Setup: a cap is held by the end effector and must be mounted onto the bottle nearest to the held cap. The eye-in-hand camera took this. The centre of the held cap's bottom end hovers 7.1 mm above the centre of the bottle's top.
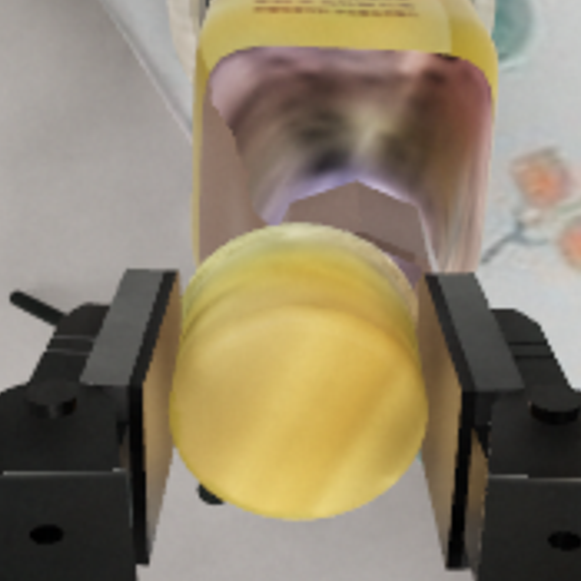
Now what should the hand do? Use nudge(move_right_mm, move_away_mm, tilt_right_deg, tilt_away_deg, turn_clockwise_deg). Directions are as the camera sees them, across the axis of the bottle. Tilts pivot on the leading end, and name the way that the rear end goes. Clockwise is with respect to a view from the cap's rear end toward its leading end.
nudge(7.7, 2.1, 0, -1, 0)
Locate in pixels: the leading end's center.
(298, 332)
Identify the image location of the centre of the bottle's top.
(354, 318)
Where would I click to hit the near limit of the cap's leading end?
(293, 222)
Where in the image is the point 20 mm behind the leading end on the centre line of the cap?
(298, 416)
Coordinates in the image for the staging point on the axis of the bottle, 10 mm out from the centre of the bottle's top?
(357, 354)
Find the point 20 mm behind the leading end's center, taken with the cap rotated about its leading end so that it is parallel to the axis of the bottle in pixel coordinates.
(297, 413)
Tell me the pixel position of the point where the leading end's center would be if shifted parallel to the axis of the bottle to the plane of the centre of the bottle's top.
(298, 307)
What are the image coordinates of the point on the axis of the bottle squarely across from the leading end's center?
(356, 343)
